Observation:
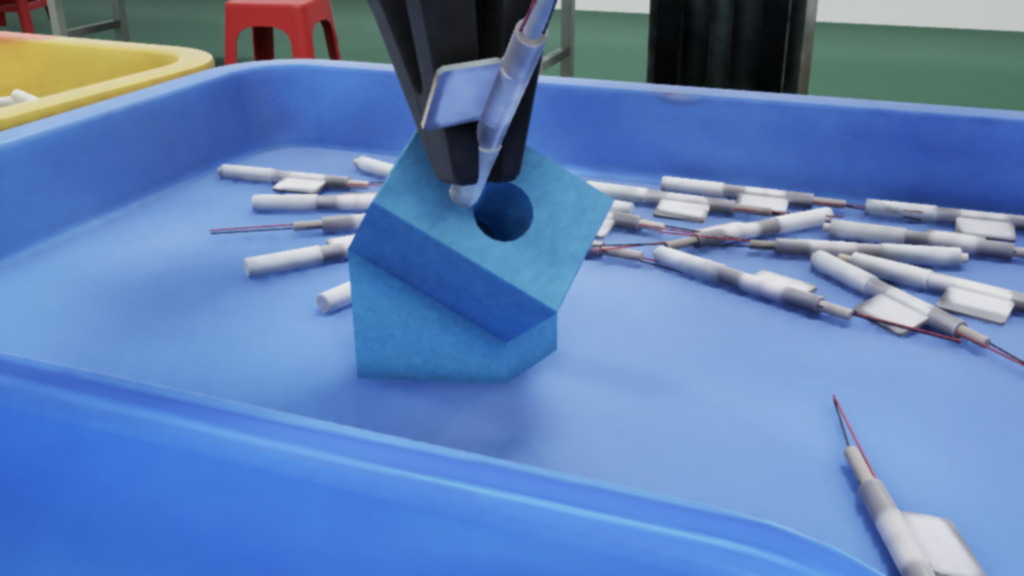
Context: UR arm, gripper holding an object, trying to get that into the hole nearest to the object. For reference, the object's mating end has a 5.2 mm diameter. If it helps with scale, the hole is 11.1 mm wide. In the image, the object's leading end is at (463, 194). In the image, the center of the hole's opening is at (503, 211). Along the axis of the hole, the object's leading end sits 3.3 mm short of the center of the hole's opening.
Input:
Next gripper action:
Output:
Tilt the object's back end 3 deg right and 8 deg down in the image, pivoting on its leading end. Shift the object 8 mm right. Then push it straight in.
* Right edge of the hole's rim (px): (533, 213)
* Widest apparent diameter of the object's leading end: 30 px
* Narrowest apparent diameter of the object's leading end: 26 px
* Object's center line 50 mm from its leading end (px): (535, 23)
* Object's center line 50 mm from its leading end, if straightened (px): (558, 73)
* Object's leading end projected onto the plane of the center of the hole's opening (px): (459, 200)
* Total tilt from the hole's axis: 8 deg
